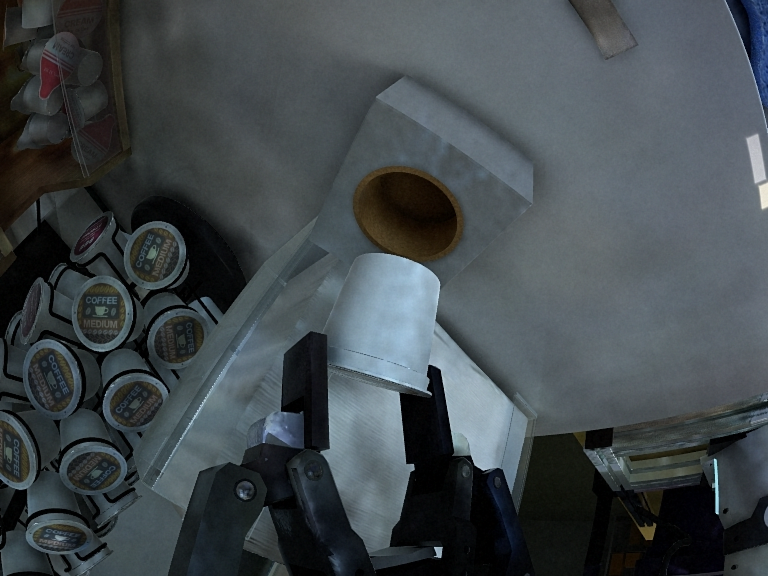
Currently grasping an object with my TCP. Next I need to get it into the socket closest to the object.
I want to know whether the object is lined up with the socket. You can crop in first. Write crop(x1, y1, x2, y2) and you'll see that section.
crop(280, 120, 590, 430)
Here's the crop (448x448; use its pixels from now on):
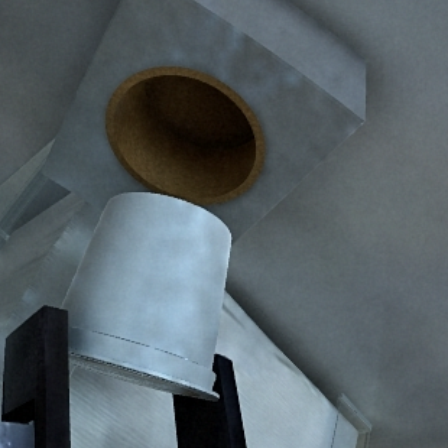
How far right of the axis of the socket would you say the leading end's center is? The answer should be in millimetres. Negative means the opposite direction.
6.9
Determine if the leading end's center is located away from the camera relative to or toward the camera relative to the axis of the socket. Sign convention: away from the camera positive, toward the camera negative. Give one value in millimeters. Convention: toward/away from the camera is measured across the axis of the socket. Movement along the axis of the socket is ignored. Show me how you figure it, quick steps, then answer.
Leading end at [168, 222], socket at [182, 141]
Gap along the axis ≈ 17.9 mm
Pushed straight in, it lands at [187, 183]
Its miss has a component of 34.9 px away from the camera
Scale that way ≈ 2.51 px/mm
Offset = 34.9 / 2.51 = 13.9 mm
Final answer: 13.9
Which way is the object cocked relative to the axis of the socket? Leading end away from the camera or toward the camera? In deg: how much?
toward, 20 degrees
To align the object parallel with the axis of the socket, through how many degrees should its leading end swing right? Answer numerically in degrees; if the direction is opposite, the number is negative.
9
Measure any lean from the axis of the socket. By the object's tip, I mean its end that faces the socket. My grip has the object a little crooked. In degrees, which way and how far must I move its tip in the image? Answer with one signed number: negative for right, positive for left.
-9°
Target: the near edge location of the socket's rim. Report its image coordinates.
[209, 84]
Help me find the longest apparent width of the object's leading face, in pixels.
129 px
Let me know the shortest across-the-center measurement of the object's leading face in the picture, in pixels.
48 px
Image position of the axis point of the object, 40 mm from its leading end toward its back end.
[129, 358]
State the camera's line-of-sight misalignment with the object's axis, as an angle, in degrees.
69 degrees
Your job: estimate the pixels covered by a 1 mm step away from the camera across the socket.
2.7
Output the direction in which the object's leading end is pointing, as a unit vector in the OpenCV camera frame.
[0.27, -0.91, 0.32]
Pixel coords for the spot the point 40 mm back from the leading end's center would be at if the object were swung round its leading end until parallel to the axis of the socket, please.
[114, 335]
